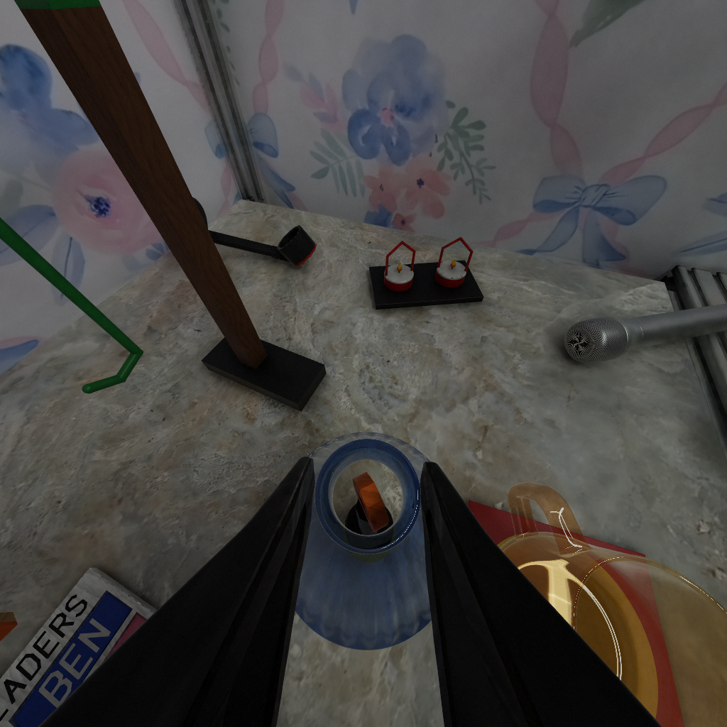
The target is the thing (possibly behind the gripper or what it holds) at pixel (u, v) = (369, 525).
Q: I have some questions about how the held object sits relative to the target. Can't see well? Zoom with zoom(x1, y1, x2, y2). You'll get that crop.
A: zoom(150, 370, 490, 710)
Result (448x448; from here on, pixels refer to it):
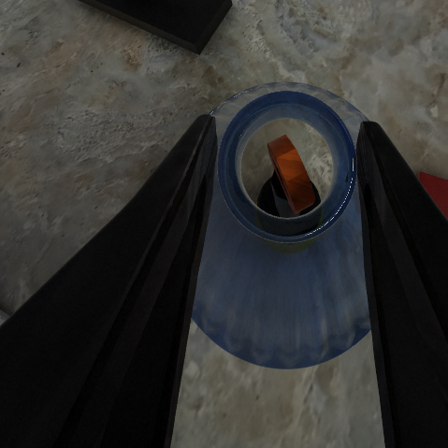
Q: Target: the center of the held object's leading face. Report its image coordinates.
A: [285, 198]
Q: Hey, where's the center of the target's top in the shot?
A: [289, 205]
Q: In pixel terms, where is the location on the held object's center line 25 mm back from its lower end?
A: [285, 190]
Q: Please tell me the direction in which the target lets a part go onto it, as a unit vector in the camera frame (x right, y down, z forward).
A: [0.01, 0.59, 0.81]
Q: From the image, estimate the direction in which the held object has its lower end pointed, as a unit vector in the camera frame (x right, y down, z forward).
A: [0.00, 0.57, 0.82]
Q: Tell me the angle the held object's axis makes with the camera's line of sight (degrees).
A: 6
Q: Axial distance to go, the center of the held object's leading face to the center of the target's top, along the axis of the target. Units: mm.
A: Can't tell exactly from nearly end-on: probably 16 to 36 mm. A look from the side would settle it.
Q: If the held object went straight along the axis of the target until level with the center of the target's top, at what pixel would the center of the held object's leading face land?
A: [285, 205]
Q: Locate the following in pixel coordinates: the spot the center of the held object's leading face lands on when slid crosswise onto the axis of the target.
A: [289, 198]
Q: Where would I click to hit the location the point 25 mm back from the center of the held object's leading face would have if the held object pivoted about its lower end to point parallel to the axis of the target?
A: [285, 189]
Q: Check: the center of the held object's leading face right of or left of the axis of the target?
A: Left
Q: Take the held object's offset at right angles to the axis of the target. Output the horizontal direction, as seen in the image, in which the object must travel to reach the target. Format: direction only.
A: right
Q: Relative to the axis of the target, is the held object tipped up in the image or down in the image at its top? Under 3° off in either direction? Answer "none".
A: none
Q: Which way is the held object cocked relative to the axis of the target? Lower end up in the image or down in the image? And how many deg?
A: 1° up
